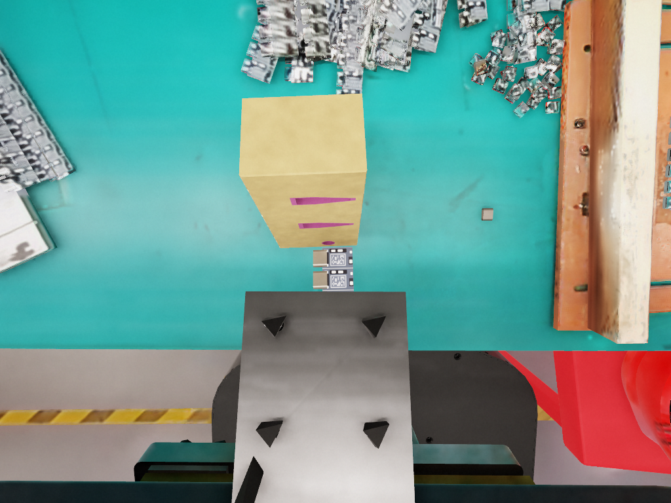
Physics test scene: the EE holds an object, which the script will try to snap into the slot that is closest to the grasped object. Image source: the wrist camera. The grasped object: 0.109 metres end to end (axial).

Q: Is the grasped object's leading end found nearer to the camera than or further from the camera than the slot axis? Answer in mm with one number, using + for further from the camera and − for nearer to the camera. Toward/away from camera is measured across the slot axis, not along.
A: 1.7
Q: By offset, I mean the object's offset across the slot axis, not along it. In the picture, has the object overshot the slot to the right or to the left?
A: It has overshot to the right.
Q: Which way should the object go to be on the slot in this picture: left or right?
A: left
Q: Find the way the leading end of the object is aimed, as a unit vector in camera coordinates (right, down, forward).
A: [-0.03, -0.96, 0.28]
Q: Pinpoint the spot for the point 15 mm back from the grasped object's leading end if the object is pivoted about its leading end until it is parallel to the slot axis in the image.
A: (333, 277)
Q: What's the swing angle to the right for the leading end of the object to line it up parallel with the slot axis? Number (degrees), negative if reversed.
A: -0.2
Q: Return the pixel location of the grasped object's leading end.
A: (332, 247)
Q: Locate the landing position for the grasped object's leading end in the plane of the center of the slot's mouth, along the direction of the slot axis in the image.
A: (332, 226)
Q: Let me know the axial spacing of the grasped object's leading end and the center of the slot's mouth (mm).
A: 11.5 mm
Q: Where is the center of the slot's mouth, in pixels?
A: (326, 225)
